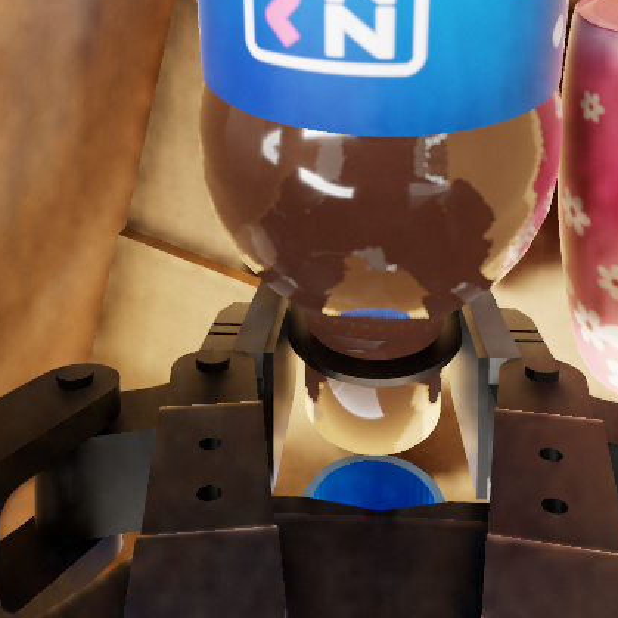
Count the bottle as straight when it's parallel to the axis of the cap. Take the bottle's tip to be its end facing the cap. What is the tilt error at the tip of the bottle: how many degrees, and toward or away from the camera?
3° away from the camera
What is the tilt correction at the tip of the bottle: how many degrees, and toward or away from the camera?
3° toward the camera
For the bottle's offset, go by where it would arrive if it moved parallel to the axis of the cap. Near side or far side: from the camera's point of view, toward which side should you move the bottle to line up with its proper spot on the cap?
Far side
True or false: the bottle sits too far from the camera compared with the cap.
False
